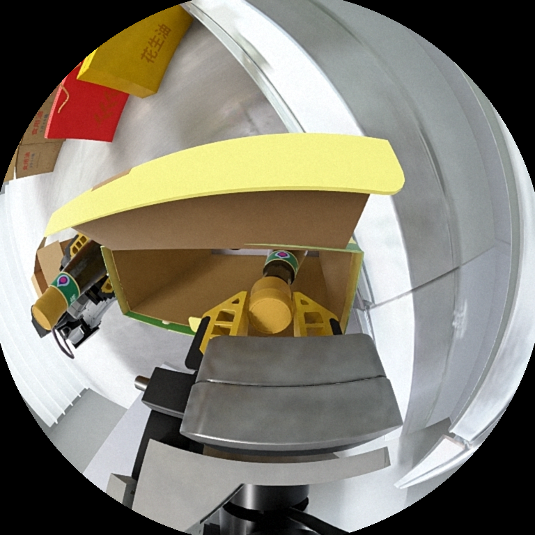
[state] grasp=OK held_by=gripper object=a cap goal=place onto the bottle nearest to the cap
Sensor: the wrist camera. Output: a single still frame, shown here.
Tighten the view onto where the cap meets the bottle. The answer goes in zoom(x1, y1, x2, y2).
zoom(230, 250, 330, 350)
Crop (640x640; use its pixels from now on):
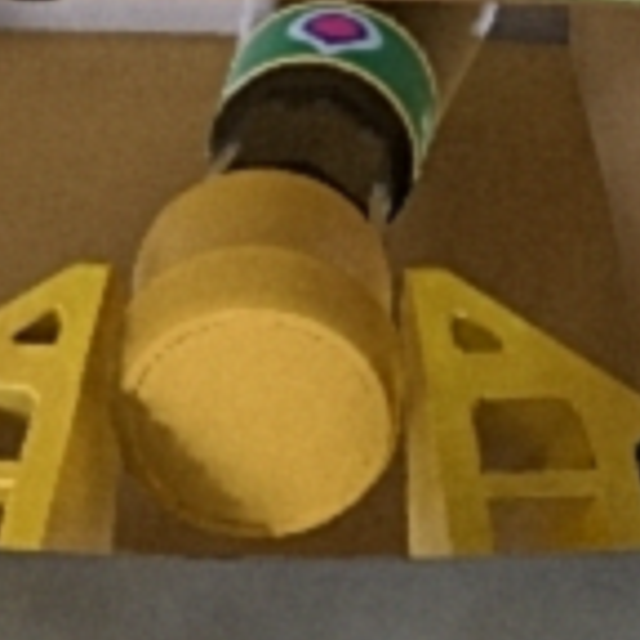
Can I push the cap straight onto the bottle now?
No. Swing the cap's rear end 7° left and 5° away from the camera, pivoting on its leading end. Then slide it straight on.
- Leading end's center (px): (261, 287)
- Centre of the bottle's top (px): (279, 246)
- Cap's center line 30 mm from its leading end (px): (253, 410)
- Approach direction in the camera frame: [0.20, -0.36, 0.91]
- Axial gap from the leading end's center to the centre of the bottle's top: 0.0126 m
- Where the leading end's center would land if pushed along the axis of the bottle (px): (278, 244)
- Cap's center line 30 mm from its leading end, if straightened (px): (213, 417)
